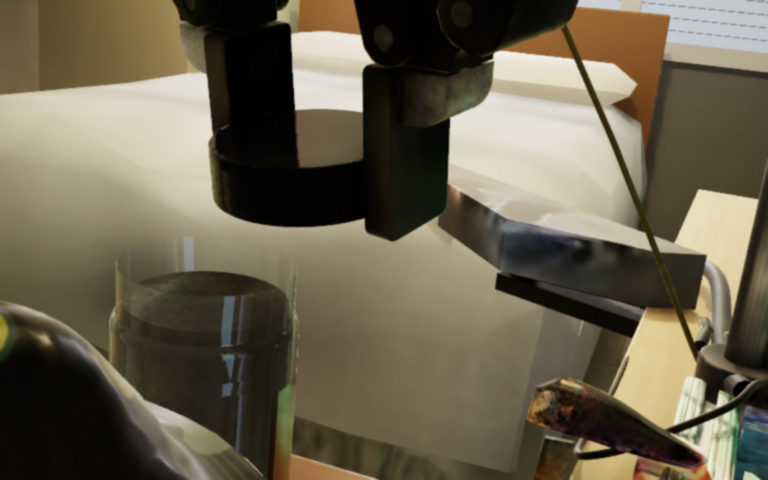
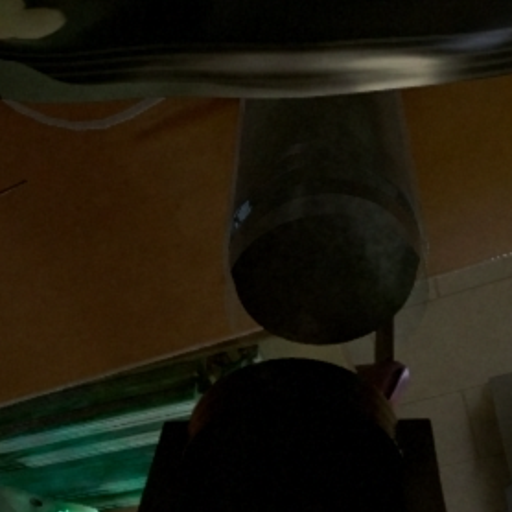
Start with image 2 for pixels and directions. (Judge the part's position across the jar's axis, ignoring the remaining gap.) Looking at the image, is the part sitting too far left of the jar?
Yes

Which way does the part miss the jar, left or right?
left

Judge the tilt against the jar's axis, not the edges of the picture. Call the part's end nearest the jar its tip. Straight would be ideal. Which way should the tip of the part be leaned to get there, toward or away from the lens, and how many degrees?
Toward the lens, 10°

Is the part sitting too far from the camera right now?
Yes

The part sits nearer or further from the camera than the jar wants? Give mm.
Further, 23.9 mm.

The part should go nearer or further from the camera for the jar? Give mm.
Nearer, 23.9 mm.
